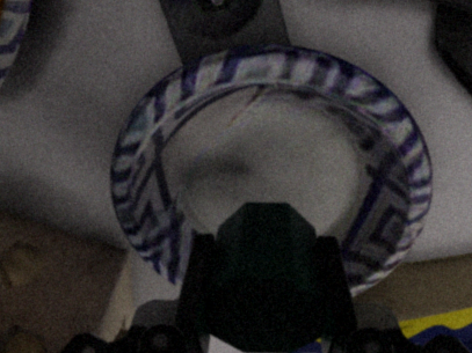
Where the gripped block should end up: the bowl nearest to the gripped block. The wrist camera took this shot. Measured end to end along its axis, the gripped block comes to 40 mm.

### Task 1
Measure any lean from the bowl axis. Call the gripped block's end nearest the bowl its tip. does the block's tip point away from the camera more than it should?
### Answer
yes

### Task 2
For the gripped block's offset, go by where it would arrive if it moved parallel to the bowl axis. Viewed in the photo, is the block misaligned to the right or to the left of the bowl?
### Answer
Left

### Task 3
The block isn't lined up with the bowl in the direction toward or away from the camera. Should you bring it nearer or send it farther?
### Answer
Farther

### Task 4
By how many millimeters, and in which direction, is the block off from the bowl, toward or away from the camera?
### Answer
5.9 mm toward the camera

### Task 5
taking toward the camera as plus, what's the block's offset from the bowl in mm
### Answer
+5.9 mm
